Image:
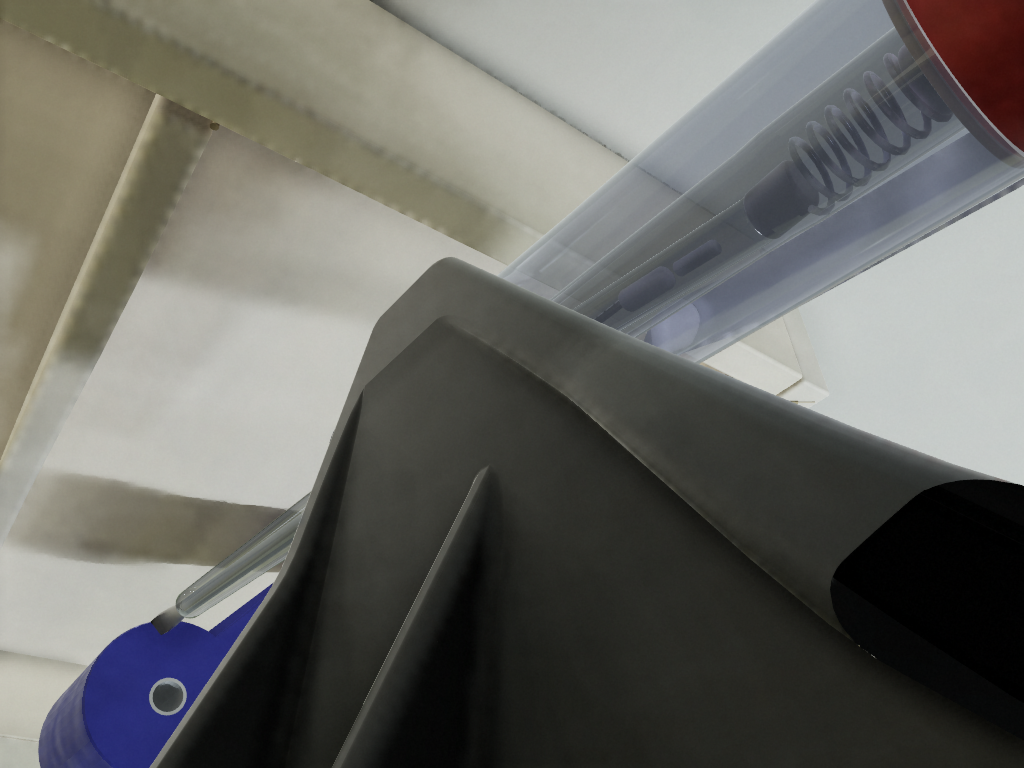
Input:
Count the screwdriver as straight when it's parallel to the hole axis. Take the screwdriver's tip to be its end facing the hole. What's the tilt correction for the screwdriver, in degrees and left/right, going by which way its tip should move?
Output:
2° right
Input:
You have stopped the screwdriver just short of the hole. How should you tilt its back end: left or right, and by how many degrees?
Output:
Left, 2°
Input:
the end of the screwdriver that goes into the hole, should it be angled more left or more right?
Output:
right
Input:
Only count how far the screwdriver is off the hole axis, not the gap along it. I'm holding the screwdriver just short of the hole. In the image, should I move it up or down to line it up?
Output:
down
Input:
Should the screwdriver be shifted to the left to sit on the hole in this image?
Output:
No
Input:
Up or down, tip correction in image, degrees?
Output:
Down 4°
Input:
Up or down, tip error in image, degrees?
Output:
Up 4°
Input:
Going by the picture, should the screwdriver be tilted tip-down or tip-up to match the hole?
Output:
tip-down
